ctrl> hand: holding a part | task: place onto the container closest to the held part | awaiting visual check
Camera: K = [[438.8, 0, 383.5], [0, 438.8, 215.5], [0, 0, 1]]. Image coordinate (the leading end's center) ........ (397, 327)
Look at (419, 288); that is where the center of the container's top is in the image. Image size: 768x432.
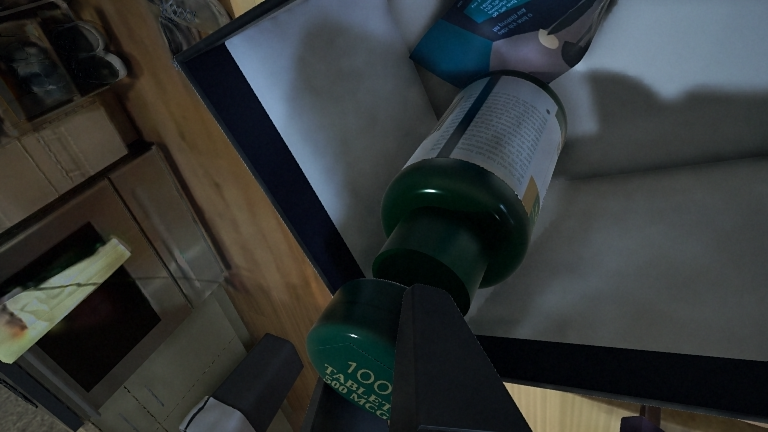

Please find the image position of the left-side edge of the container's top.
(372, 262)
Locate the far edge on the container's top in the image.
(405, 313)
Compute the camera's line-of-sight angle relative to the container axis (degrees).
54°
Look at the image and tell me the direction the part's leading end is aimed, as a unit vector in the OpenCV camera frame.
[0.42, -0.61, 0.67]
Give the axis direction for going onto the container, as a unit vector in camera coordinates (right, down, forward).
[0.44, -0.61, 0.66]
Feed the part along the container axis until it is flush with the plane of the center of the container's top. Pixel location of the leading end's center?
(415, 294)
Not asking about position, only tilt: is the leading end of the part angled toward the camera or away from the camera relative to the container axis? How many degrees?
Away, 1°
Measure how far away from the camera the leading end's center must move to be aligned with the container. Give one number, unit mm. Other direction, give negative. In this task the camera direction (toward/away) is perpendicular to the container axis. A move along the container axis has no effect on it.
-4
